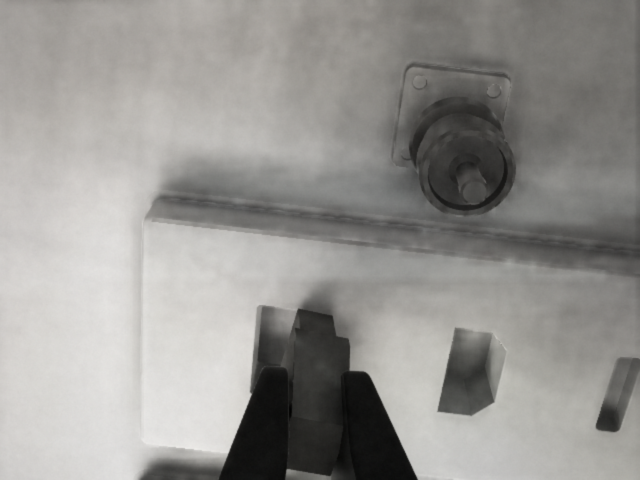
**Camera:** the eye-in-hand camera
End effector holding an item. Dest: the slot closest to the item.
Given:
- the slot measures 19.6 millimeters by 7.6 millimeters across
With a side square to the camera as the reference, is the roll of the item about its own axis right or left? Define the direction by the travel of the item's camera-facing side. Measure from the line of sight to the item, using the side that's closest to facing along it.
Right

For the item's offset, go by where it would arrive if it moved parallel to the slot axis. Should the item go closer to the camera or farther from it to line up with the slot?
Farther

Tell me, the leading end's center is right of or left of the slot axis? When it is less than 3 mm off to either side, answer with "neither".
Right

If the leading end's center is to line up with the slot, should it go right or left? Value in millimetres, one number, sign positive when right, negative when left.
-5.2

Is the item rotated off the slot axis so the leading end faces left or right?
Left

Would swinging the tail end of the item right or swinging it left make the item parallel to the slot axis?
Left

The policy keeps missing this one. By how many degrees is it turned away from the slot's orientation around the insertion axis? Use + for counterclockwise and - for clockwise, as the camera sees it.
-9.6°

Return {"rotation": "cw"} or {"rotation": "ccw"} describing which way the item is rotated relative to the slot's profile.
{"rotation": "cw"}

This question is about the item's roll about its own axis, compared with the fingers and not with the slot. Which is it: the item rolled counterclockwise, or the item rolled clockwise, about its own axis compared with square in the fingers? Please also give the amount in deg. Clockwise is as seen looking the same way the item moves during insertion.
8.9° clockwise

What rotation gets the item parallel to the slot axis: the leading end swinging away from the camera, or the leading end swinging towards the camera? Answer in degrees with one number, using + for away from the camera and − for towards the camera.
-1.6

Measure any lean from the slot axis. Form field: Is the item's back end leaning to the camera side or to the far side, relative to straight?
The back end leans 1.6° to the camera side.
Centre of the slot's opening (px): (273, 353)
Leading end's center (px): (302, 354)
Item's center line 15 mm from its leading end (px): (306, 404)
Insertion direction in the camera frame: [0.05, -0.42, 0.91]
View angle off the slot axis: 33.5°
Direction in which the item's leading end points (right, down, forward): [-0.08, -0.41, 0.91]
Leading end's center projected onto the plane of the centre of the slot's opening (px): (302, 351)
